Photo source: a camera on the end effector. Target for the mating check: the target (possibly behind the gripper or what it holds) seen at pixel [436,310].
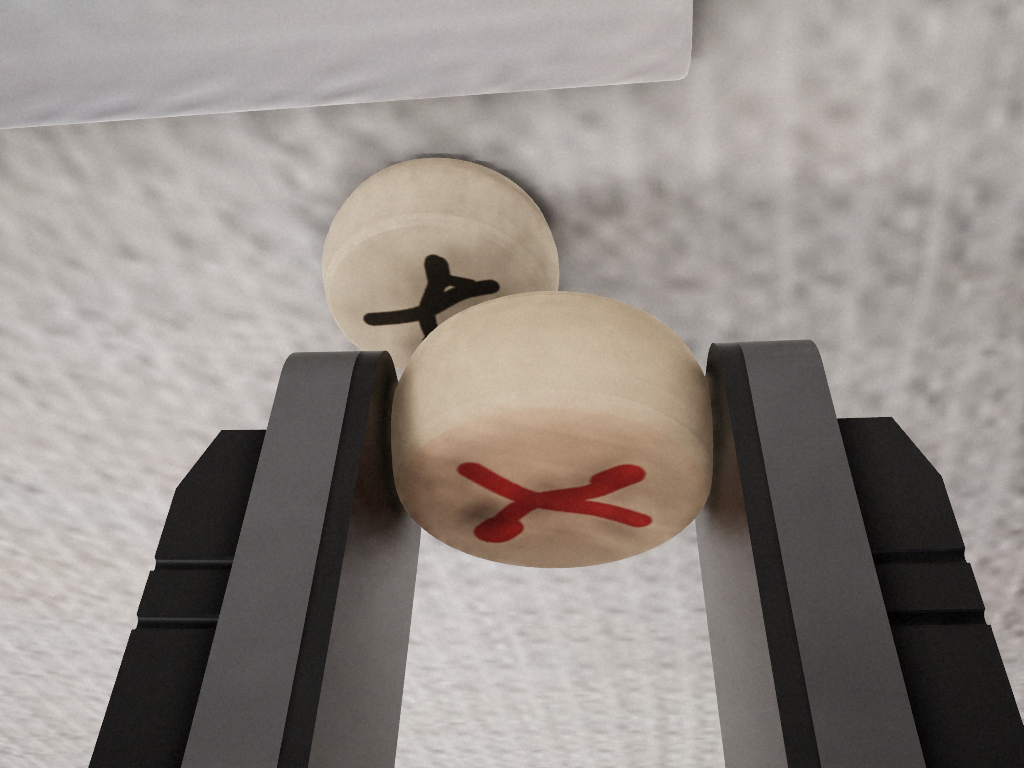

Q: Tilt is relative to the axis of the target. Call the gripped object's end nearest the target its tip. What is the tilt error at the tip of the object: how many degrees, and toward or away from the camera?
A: 2° toward the camera
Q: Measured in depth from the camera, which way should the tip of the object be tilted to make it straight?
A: Away from the camera
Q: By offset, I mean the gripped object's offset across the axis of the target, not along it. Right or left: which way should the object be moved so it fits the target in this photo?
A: left
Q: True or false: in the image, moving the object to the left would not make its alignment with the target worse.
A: True
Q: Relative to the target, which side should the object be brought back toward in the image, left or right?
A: Left
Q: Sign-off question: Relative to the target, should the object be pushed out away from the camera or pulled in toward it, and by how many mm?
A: Out away from the camera, 13 mm
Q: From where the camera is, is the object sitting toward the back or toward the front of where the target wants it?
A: front
